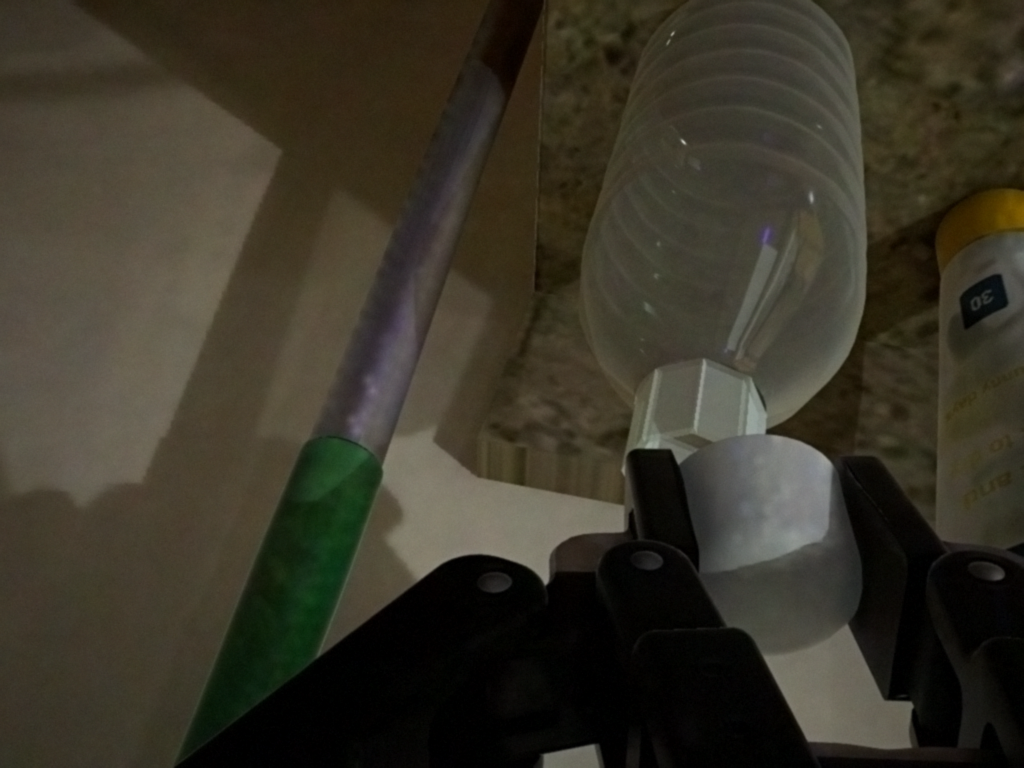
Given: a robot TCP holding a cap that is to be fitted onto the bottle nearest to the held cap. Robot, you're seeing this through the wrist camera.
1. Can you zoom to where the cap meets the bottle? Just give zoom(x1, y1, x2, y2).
zoom(440, 248, 960, 768)
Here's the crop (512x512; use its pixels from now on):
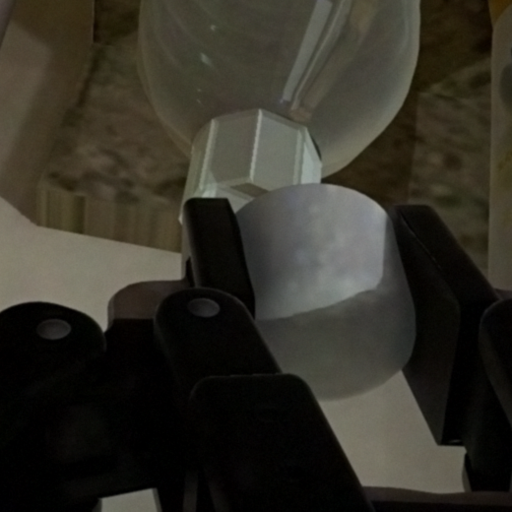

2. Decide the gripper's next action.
Swing the cap's tail end 11° left and 2° to the far side, pivoting on its leading end. Move the cap 10.1 mm left and 2.2 mm to the far side. Then push it straight on.

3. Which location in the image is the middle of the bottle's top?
x=246, y=226

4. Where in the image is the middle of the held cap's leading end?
x=306, y=247

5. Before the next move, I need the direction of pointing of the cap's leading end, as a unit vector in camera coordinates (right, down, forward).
[0.05, -0.62, 0.78]

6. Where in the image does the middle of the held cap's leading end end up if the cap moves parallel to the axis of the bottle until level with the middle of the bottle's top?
x=307, y=225

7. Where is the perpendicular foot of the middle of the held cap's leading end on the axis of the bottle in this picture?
x=243, y=248
